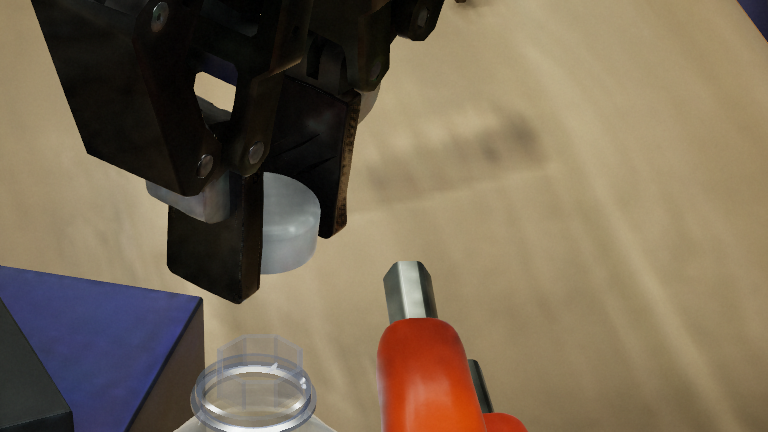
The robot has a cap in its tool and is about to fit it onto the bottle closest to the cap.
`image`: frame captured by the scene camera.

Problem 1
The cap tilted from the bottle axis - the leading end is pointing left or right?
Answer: Left
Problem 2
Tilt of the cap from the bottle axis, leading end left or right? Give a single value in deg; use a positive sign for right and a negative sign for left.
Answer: -2.6
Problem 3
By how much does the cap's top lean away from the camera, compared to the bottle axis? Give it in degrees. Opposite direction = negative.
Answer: -2.7
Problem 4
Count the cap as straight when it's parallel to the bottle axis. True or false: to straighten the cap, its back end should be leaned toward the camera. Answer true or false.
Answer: false
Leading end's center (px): (258, 240)
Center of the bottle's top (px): (260, 358)
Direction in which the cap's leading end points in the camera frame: [-0.07, 0.83, 0.56]
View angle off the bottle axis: 55.4 deg
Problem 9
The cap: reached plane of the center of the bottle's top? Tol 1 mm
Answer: No
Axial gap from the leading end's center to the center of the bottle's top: 32.7 mm
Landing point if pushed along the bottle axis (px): (259, 358)
